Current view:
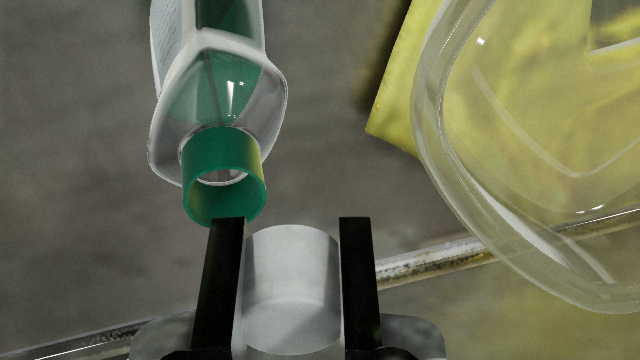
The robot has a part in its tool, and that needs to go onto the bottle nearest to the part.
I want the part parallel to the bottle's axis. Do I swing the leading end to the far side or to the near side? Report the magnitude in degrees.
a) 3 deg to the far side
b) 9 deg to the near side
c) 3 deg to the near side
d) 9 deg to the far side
d

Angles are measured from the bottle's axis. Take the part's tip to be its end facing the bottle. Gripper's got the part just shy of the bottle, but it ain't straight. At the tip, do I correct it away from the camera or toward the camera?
Away

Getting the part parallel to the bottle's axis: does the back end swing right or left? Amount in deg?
8 deg right

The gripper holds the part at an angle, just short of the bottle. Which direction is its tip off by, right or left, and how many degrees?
Right, 8 degrees

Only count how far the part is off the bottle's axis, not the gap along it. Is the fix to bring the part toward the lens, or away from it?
Toward the lens, 0.8 mm.

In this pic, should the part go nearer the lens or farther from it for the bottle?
Nearer
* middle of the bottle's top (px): [225, 198]
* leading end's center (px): [289, 255]
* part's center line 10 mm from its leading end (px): [290, 294]
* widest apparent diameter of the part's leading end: 103 px
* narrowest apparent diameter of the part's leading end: 60 px
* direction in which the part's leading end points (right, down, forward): [-0.03, -0.75, 0.66]
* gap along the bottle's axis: 21.7 mm
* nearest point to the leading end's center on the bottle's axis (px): [232, 262]
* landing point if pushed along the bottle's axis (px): [277, 193]
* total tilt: 12 deg
